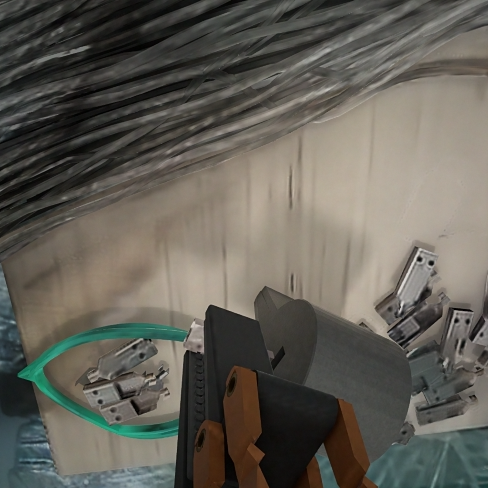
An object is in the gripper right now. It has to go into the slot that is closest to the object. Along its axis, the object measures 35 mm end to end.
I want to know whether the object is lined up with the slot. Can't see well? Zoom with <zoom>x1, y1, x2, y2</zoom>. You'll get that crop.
<zoom>150, 280, 300, 430</zoom>
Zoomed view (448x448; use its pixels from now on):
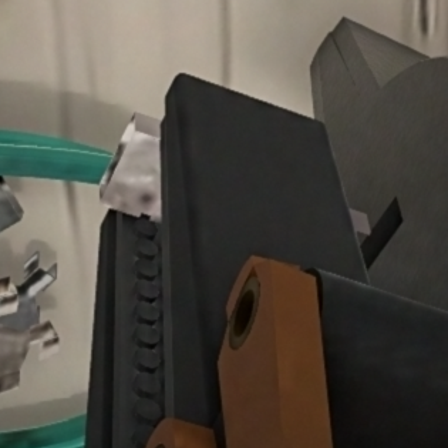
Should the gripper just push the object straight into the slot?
Not yet. Tilt the object's rear end 5° up in the image and 4° toward the camera, pivoting on its leading end. Then guide it straight in.
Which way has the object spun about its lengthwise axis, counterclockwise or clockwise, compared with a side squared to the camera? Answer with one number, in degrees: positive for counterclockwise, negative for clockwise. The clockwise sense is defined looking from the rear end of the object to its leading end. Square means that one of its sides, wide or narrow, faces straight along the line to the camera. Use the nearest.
-33
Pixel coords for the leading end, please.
[361, 235]
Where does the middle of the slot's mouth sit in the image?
[373, 244]
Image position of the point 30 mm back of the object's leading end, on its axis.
[153, 168]
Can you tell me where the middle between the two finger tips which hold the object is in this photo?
[213, 189]
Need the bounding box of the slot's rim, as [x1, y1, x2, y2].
[345, 195, 403, 293]
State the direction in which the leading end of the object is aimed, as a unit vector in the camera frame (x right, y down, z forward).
[0.91, 0.34, 0.25]
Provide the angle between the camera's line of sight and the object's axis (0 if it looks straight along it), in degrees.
69°
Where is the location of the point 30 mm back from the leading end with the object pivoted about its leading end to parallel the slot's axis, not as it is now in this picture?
[164, 151]
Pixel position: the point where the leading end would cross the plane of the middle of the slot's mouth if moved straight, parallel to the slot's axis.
[375, 241]
